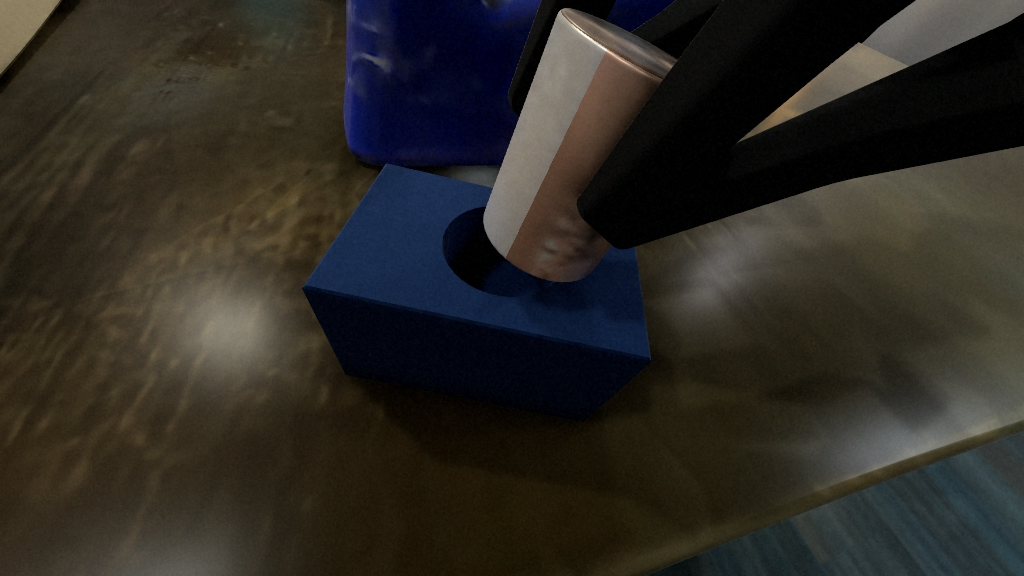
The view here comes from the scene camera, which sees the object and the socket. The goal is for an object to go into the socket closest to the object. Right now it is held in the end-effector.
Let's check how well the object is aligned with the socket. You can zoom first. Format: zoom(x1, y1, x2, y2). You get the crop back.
zoom(270, 0, 710, 440)
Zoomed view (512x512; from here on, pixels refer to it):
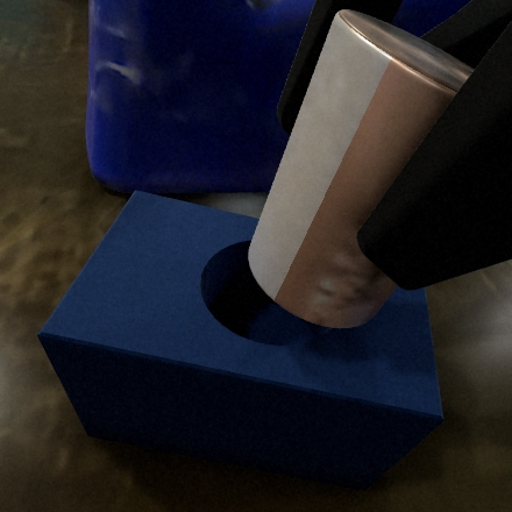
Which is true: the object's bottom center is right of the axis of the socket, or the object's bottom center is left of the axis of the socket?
right
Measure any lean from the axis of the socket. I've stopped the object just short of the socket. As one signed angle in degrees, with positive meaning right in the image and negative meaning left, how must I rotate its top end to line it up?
-9°
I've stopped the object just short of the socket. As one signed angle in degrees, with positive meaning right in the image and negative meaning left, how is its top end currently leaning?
9°
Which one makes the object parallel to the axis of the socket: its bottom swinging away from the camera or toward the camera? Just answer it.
away
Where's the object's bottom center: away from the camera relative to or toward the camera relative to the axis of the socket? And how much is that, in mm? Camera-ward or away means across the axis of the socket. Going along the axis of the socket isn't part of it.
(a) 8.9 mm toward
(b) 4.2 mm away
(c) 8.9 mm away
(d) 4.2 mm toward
d
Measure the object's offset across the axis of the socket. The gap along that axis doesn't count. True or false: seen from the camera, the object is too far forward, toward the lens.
True
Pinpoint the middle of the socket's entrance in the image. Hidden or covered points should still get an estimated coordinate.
[273, 286]
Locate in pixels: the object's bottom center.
[315, 275]
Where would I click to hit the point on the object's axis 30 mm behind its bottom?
[408, 107]
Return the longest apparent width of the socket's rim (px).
145 px
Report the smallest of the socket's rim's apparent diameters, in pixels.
102 px
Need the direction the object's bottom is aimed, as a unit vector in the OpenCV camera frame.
[-0.35, 0.63, 0.70]
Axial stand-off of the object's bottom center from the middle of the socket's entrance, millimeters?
9.7 mm
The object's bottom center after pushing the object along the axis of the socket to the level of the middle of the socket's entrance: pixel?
[303, 310]
